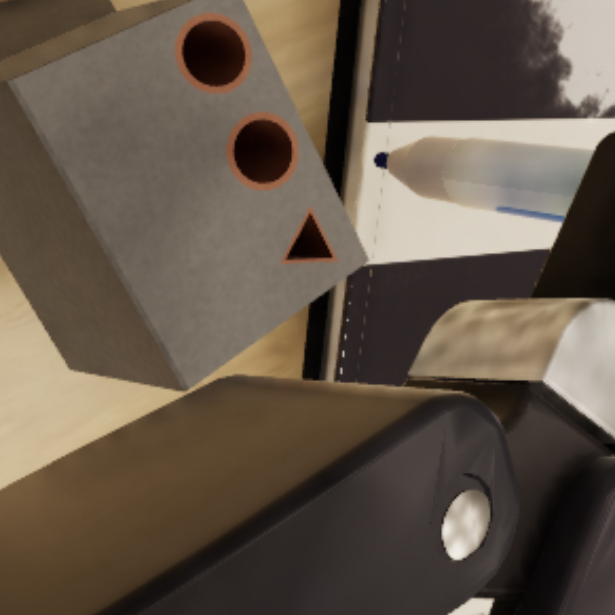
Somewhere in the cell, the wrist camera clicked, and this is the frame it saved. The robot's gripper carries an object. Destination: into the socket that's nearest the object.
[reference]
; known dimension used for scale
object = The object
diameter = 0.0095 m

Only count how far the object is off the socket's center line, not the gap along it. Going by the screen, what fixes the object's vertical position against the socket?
Bring it higher
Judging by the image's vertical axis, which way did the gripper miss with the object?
Down
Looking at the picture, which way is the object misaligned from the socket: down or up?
Down
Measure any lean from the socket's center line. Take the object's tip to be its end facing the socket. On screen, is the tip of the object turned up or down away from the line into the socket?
up
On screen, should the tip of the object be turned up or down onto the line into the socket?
down
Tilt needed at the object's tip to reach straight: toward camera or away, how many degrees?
Toward, 2°
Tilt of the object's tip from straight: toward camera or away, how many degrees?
Away, 2°
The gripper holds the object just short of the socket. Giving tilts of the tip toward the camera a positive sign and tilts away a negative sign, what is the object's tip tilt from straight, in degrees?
-2°
